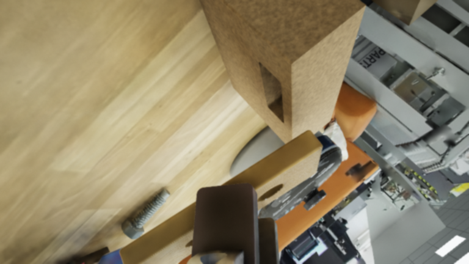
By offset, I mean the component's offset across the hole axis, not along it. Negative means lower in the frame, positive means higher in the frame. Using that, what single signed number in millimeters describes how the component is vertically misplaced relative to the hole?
-32 mm
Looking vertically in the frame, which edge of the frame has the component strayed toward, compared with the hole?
The bottom edge
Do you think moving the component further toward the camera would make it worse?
Yes
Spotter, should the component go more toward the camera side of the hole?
No
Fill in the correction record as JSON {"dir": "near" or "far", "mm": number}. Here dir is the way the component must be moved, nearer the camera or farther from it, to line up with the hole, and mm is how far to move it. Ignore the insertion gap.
{"dir": "far", "mm": 8}
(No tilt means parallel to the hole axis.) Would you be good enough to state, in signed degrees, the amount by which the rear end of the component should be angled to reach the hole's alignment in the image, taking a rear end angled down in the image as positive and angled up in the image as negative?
+7°
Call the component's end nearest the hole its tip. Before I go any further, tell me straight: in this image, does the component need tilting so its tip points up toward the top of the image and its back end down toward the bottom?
Yes
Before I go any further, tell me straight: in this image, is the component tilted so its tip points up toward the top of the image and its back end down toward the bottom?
No
